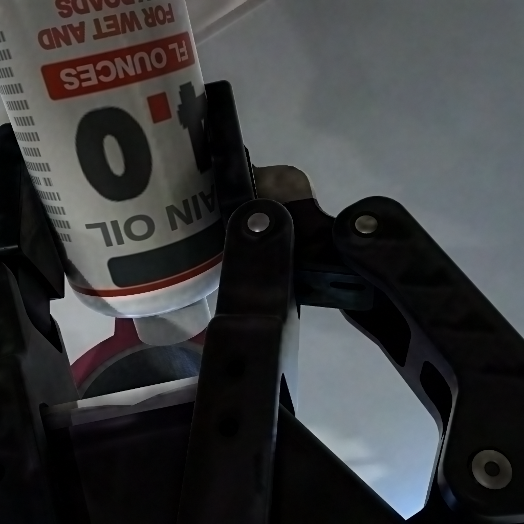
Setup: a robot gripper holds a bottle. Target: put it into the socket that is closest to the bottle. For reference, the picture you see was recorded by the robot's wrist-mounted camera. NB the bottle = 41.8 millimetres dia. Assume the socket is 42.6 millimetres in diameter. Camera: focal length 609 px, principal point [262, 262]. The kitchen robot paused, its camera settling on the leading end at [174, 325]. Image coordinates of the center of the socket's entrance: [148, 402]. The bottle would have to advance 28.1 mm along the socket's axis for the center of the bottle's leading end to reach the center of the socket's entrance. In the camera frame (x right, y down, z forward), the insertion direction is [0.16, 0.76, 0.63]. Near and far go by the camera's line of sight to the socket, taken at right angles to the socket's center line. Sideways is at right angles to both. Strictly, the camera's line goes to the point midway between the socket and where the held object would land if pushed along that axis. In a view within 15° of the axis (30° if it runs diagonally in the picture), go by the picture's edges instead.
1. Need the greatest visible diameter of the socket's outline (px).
154 px
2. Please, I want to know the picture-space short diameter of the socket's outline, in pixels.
112 px
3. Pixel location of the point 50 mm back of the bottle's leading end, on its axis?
[119, 134]
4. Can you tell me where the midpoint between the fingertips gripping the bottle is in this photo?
[127, 128]
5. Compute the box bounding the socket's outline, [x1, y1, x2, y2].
[75, 346, 221, 469]
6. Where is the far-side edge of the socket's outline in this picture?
[131, 353]
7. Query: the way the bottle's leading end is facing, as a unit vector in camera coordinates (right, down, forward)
[0.19, 0.89, 0.40]
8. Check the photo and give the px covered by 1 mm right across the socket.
3.6
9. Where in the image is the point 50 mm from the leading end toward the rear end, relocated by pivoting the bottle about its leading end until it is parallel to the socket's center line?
[113, 156]
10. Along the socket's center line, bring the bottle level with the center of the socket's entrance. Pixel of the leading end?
[199, 393]
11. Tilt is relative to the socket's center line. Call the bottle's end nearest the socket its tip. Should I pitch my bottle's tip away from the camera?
Yes.
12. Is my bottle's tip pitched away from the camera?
No.
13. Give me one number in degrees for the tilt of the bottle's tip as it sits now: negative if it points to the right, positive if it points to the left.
+4°
